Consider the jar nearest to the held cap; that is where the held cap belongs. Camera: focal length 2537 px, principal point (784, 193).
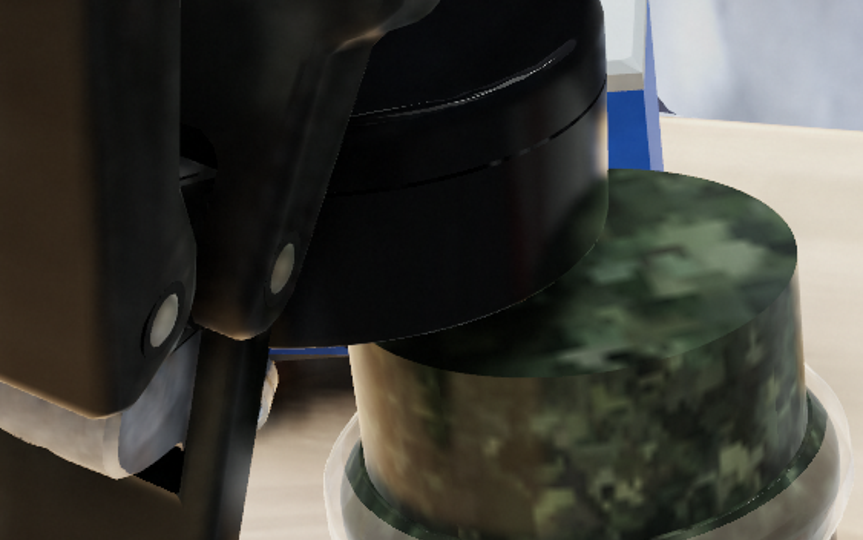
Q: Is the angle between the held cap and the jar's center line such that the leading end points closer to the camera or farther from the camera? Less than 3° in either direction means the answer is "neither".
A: neither
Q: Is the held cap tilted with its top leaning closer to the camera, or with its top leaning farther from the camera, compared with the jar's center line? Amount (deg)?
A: closer, 1°
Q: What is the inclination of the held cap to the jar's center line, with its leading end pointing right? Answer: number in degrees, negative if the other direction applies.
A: -4
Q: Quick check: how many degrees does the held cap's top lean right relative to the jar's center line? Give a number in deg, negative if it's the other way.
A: 4
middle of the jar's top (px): (570, 264)
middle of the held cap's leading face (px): (326, 211)
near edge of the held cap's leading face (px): (329, 349)
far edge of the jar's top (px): (549, 171)
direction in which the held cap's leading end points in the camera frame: [-0.02, 0.90, 0.44]
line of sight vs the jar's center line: 64°
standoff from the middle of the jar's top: 7.8 mm
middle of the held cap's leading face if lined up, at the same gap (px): (561, 186)
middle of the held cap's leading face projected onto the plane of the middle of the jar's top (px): (337, 290)
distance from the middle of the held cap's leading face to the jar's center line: 20.9 mm
